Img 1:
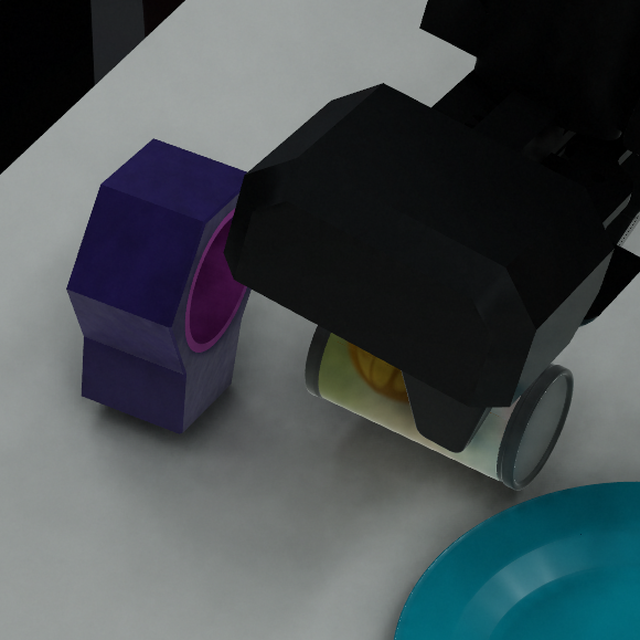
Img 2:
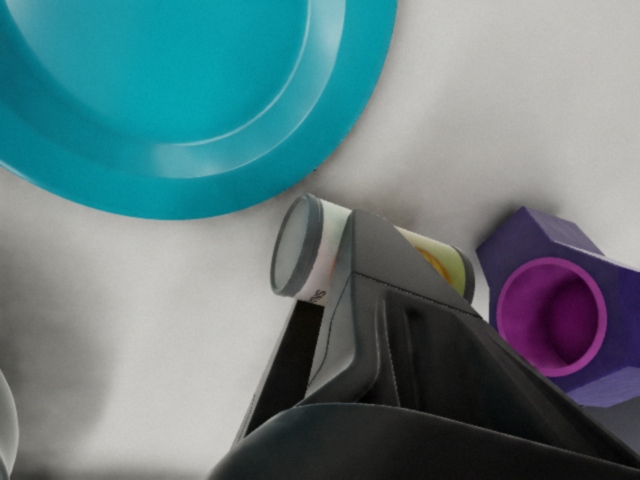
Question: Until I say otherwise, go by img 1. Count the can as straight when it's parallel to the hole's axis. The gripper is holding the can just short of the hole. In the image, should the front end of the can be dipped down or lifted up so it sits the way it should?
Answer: down
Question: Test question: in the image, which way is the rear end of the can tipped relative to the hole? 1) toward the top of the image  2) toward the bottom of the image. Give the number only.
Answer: 2
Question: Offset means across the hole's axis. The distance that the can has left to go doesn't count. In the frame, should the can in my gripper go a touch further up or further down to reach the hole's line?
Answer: up
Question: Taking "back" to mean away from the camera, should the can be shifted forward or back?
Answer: forward
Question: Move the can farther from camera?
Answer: No
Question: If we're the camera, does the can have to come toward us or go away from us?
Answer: toward us
